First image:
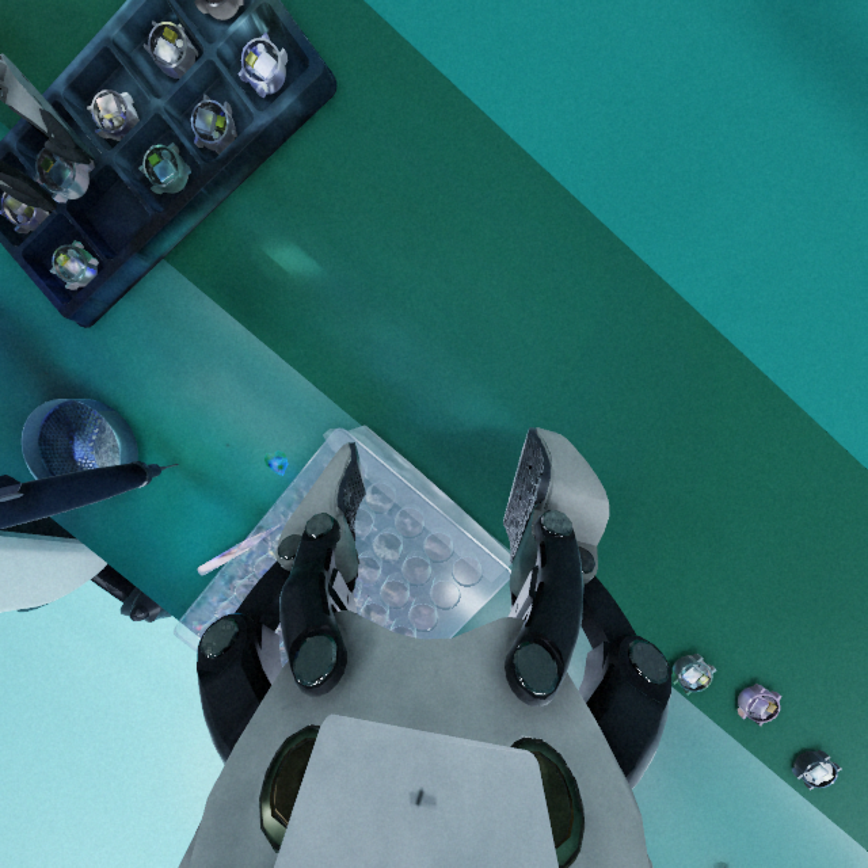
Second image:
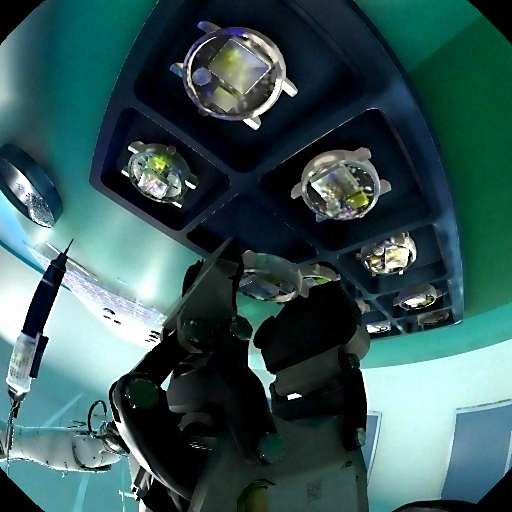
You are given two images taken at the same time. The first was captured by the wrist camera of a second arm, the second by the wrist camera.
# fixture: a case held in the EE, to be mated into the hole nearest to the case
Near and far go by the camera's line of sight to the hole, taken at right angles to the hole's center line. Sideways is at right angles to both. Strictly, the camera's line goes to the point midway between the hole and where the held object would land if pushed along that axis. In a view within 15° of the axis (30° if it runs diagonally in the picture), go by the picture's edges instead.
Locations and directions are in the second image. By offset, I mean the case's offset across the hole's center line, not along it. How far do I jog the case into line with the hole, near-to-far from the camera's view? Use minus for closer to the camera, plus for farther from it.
+10.6 mm
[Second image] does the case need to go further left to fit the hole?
yes
